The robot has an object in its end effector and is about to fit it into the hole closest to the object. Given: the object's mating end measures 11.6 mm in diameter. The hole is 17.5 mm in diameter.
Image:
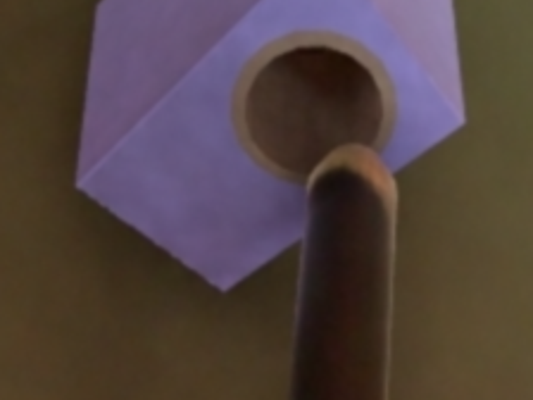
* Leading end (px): (353, 169)
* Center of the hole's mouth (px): (314, 115)
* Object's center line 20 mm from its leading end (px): (344, 294)
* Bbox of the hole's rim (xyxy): [245, 46, 382, 174]
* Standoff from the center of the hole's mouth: 3.3 mm
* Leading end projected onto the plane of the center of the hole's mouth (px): (352, 150)
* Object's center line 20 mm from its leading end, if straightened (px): (358, 292)
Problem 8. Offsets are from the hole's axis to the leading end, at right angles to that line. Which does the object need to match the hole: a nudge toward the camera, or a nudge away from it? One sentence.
It needs a nudge toward the camera.
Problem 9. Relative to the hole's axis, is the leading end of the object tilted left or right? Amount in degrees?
5 degrees right
